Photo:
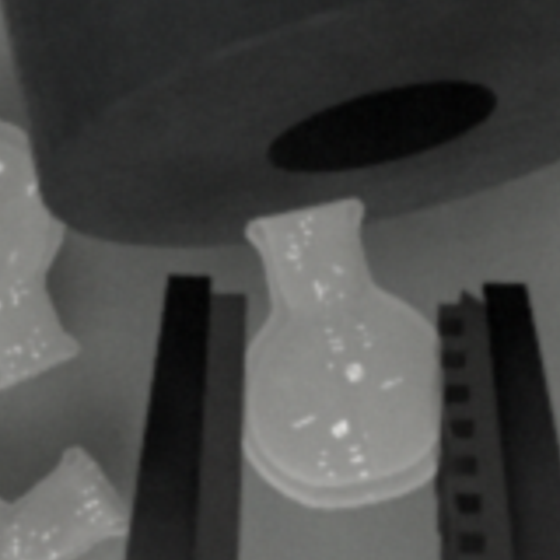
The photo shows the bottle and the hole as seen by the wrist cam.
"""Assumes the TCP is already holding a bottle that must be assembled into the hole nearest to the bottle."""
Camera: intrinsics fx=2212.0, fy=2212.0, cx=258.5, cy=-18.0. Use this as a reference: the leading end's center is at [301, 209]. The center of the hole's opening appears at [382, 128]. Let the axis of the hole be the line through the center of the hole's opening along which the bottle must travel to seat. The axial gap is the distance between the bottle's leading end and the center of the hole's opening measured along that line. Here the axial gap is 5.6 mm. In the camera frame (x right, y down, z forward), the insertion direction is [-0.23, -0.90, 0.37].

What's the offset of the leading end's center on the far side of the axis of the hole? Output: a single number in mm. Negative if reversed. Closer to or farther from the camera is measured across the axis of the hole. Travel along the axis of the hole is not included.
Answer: -2.2
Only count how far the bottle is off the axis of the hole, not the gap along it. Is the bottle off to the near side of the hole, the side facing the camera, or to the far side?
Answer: near
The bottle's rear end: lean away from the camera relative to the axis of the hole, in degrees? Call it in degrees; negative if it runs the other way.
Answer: 14.6
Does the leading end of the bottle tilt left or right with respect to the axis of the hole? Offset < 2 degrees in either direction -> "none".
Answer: none
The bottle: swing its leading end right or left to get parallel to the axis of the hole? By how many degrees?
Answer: Left, 1.3 degrees
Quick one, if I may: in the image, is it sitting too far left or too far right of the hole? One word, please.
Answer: left
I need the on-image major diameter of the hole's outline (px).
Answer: 237 px
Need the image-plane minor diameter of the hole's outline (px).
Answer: 71 px
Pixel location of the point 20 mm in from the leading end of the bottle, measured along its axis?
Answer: [358, 449]
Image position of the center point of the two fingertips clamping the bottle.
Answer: [344, 344]
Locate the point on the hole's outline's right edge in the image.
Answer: [499, 98]
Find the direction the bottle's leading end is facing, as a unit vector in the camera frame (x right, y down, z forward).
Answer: [-0.23, -0.97, 0.12]
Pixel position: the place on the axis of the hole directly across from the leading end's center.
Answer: [399, 191]
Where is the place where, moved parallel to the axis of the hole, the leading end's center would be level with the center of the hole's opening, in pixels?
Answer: [285, 146]
